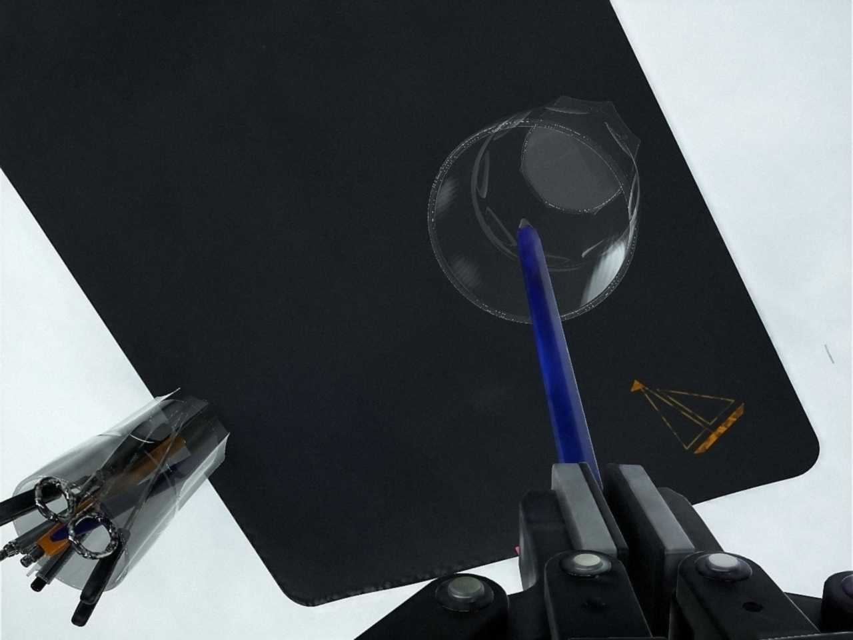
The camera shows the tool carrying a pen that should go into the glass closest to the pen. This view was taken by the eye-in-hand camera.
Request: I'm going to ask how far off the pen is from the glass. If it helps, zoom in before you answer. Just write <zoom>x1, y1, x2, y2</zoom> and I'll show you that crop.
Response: <zoom>410, 30, 800, 420</zoom>
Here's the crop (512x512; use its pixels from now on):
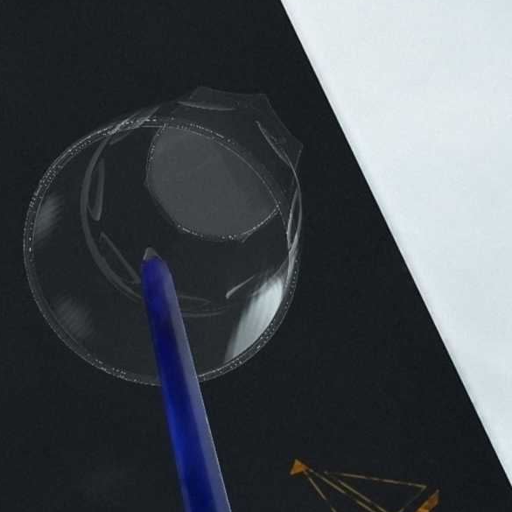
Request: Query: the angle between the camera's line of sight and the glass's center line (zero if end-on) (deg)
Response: 21 deg
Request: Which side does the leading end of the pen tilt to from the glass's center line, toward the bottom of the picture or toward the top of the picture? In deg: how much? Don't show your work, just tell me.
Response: Up, 6 deg
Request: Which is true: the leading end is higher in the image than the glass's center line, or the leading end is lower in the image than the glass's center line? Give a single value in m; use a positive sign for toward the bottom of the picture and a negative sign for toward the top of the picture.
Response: -0.0049
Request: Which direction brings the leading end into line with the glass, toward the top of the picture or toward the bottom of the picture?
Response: Down
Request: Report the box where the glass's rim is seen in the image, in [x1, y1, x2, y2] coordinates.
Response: [30, 126, 288, 379]
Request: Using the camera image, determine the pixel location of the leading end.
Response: (148, 245)
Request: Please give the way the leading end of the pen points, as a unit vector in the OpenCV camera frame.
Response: [0.01, -0.50, 0.87]
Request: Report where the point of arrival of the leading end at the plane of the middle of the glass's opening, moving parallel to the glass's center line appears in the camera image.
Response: (151, 241)
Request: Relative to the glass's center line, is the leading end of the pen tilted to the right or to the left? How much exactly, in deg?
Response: Left, 17 deg
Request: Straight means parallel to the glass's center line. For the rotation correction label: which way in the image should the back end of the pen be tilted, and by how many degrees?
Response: Left, 17°
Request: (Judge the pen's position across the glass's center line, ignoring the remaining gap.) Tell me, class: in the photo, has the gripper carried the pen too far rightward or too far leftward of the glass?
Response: It has carried it too far leftward.
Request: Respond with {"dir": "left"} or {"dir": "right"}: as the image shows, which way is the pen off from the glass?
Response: {"dir": "left"}
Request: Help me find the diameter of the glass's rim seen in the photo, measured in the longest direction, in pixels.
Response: 262 px
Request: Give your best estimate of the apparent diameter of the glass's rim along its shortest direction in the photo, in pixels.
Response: 247 px
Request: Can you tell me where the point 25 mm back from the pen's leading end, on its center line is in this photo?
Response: (156, 283)
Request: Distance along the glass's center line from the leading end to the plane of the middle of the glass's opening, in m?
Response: 0.0042 m
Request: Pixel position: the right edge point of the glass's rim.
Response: (289, 271)
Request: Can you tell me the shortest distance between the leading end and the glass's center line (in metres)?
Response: 0.0051 m
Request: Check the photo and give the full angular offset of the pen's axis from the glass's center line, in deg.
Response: 18 deg
